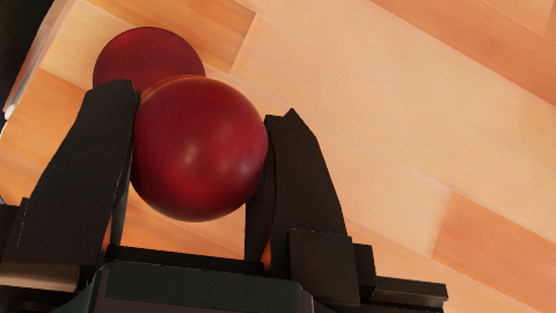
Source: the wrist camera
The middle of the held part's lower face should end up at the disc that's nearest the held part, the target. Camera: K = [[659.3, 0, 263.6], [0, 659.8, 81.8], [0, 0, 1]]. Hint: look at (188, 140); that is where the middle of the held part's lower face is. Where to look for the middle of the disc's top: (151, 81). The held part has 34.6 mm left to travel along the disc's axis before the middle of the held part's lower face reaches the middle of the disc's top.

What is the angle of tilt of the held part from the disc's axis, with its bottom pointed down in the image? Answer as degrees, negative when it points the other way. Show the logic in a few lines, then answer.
Bottom at (188, 140)
50 mm back along its center line: (196, 148)
If it were straight, that would be at (236, 115)
The difference has a component of 33.8 px down in the image
At about 4.43 px/mm, that's 33.8 / 4.43 = 7.6 mm
Its tail end leans asin(7.6 / 50) = 9° that way, so its bottom points up in the image
Answer: -9

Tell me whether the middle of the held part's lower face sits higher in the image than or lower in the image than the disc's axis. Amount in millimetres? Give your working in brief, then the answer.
Bottom at (188, 140), disc at (151, 81)
Gap along the axis ≈ 34.6 mm
Pushed straight on, it lands at (166, 152)
Its miss has a component of 70.3 px down in the image
Scale that way ≈ 2.84 px/mm
Offset = 70.3 / 2.84 = 24.8 mm
Answer: lower, 24.8 mm

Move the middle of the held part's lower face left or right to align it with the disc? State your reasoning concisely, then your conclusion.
Bottom at (188, 140), disc at (151, 81)
Gap along the axis ≈ 34.6 mm
Pushed straight on, it lands at (166, 152)
Its miss has a component of 17.3 px right
Scale that way ≈ 2.87 px/mm
Offset = 17.3 / 2.87 = 6.0 mm
Answer: left

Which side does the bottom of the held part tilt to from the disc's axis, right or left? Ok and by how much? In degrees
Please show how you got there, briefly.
Bottom at (188, 140)
50 mm back along its center line: (196, 148)
If it were straight, that would be at (236, 115)
The difference has a component of 37.5 px left
At about 4.32 px/mm, that's 37.5 / 4.32 = 8.7 mm
Its tail end leans asin(8.7 / 50) = 10° that way, so its bottom points right
Answer: right, 10°
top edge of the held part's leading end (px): (190, 75)
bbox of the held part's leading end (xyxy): [121, 75, 253, 206]
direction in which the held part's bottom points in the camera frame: [-0.15, 0.05, 0.99]
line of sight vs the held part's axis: 3°
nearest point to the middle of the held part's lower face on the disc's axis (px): (170, 58)
